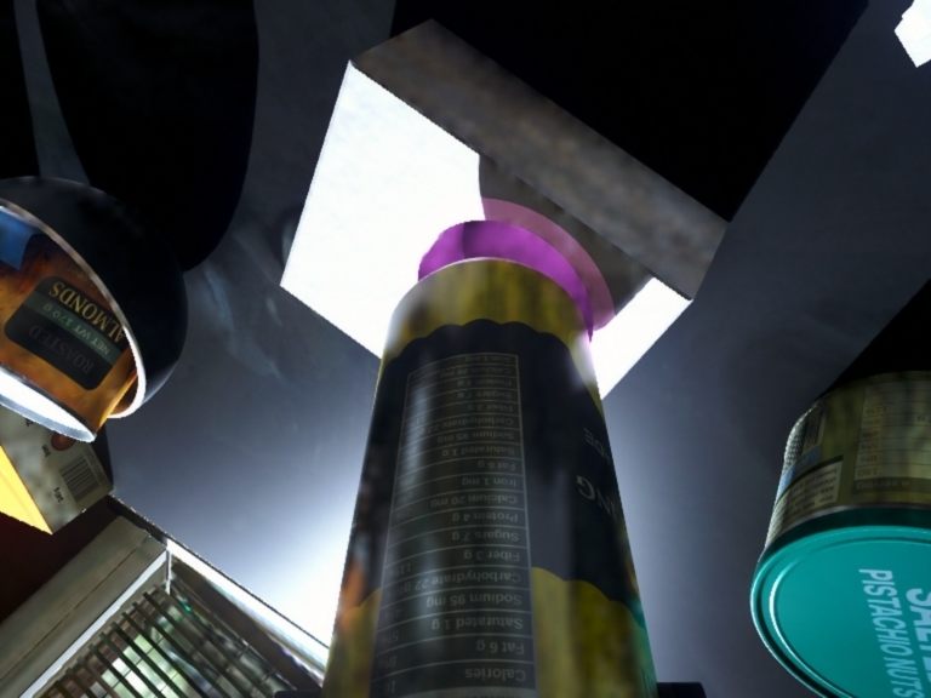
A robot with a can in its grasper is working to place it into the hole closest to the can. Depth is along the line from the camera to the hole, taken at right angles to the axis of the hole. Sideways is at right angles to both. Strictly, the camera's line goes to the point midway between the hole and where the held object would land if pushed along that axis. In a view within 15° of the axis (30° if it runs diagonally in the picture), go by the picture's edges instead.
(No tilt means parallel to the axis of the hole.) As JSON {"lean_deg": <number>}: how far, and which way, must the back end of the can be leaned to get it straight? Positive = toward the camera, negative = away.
{"lean_deg": -15}
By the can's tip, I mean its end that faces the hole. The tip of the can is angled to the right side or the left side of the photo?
It is angled to the left side.
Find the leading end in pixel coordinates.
(486, 330)
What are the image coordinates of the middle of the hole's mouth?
(501, 308)
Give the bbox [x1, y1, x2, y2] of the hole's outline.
[417, 220, 593, 386]
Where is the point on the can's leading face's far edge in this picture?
(448, 388)
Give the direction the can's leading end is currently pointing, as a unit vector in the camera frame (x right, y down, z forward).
[0.02, -0.59, 0.81]
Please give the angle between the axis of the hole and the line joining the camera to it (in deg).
41 deg
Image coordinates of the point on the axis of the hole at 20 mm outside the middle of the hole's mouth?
(472, 343)
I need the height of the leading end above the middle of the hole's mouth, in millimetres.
12 mm
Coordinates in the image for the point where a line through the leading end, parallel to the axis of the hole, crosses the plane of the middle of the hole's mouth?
(503, 309)
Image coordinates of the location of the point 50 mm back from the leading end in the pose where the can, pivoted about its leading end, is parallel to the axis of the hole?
(399, 437)
